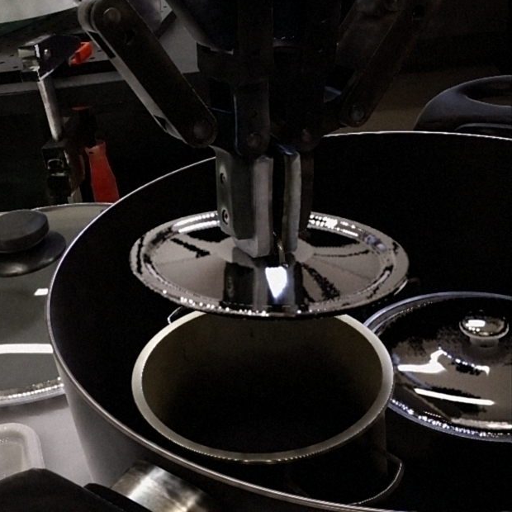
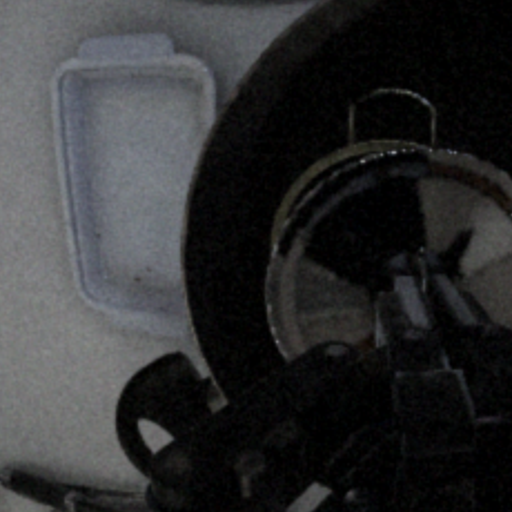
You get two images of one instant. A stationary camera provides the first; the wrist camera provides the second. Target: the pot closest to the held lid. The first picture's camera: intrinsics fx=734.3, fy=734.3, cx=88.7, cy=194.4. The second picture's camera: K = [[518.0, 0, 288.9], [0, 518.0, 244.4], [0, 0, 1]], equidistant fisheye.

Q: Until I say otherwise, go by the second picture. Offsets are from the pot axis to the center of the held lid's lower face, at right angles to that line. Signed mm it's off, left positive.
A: -10.9 mm

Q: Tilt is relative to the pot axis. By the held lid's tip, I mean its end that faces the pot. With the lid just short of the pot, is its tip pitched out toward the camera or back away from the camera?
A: Back away from the camera

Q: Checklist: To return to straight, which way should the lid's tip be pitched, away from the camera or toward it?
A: The tip should be pitched 3.1° toward the camera.

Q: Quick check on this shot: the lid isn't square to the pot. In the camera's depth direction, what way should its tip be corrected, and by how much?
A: Toward the camera, 3.1°

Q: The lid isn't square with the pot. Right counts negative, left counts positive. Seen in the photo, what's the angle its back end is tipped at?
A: -8.6°

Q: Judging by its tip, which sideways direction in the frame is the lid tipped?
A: Left

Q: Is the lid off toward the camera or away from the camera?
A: toward the camera
